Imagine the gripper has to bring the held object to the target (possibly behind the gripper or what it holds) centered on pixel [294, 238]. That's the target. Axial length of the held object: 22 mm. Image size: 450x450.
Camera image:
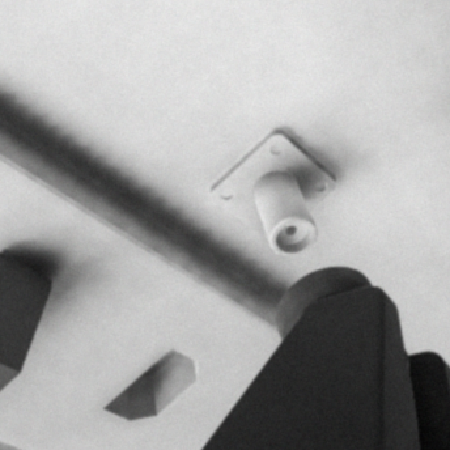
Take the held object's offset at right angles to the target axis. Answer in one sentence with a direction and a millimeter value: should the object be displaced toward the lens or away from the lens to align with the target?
It should be displaced 3.5 mm away from the lens.

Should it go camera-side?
No.

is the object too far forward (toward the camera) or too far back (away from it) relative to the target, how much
too far forward, 3.5 mm

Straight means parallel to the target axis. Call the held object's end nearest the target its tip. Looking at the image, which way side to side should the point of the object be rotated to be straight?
Right

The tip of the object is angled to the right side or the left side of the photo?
It is angled to the left side.
